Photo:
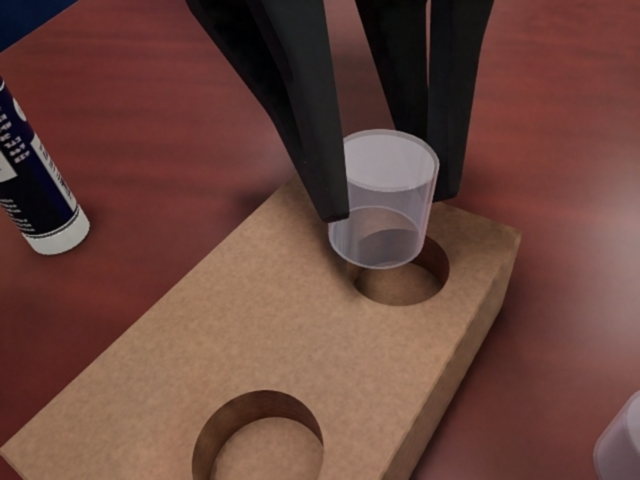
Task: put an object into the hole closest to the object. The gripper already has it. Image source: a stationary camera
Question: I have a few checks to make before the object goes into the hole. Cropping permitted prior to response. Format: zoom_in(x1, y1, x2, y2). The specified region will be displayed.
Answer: zoom_in(260, 110, 520, 370)
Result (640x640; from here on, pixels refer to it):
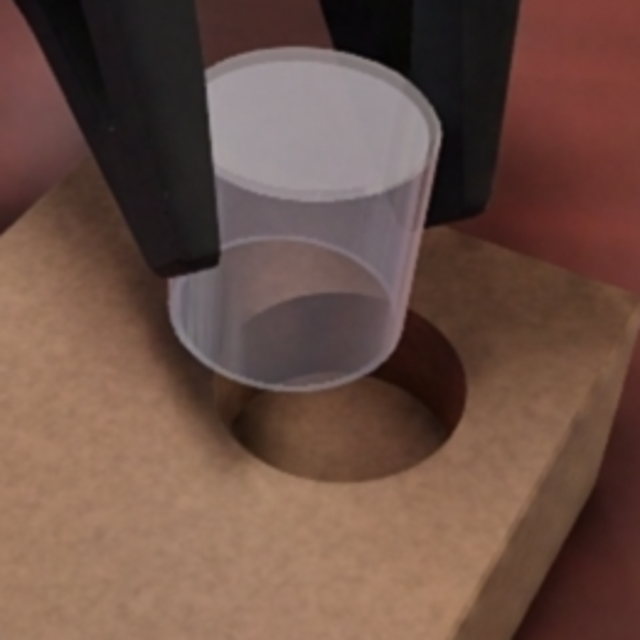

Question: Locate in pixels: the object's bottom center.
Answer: (285, 307)

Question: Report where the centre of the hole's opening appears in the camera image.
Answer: (338, 381)

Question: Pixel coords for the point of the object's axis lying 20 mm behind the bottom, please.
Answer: (301, 155)

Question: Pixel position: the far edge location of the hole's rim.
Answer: (336, 292)

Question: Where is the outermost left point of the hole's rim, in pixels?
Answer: (213, 379)

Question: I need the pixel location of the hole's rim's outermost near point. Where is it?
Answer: (339, 483)

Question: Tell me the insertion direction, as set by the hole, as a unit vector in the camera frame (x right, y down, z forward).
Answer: [0.10, 0.69, 0.72]

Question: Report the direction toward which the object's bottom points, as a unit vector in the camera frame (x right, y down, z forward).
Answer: [0.00, 0.73, 0.69]

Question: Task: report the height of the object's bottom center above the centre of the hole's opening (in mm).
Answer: 12.0 mm

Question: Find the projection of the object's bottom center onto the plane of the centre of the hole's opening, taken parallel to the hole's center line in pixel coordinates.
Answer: (286, 380)

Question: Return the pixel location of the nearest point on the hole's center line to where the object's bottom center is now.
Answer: (339, 308)

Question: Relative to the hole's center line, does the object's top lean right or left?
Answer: Right

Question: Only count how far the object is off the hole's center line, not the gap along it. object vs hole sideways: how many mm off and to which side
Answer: 5.8 mm, left

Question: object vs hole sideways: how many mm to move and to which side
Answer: 5.8 mm, right

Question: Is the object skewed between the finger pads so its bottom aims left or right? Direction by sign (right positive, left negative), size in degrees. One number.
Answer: 0

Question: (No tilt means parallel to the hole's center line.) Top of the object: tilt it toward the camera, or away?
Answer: Toward
